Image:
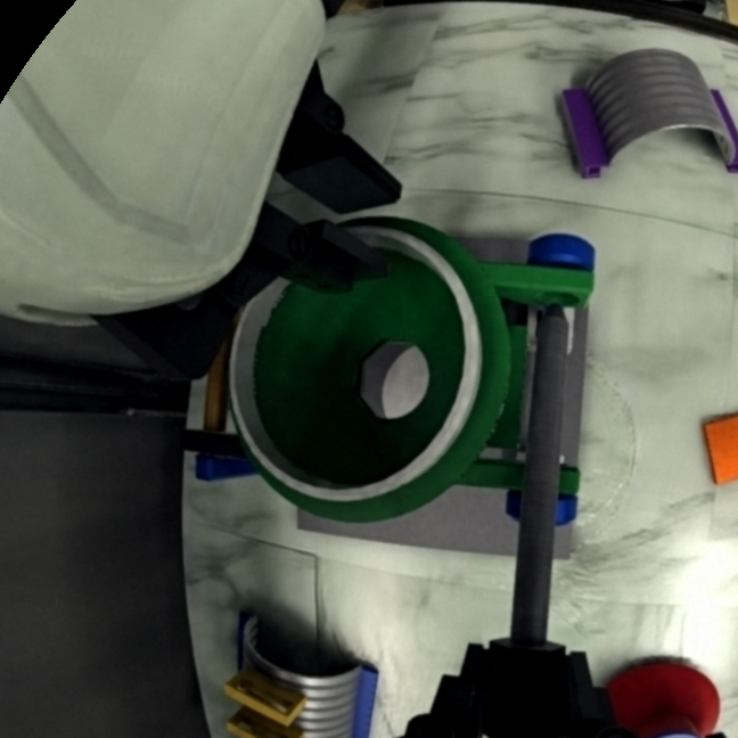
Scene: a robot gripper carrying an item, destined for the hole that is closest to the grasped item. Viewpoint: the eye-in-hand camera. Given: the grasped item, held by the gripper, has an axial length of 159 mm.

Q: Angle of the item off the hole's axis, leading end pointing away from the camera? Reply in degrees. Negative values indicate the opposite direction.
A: 17
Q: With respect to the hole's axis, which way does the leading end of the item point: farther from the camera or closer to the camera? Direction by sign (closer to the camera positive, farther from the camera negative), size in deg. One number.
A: -17
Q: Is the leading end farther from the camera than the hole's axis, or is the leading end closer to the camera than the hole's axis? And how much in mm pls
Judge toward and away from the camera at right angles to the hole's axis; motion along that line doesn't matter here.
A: closer, 1.9 mm
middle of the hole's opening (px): (558, 298)
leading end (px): (555, 305)
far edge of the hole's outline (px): (557, 304)
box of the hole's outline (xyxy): [538, 292, 578, 304]
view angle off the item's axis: 56°
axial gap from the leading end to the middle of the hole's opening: 3.5 mm
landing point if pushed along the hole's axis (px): (556, 297)
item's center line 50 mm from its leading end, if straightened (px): (545, 430)
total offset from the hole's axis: 2.0 mm
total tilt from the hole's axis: 17°
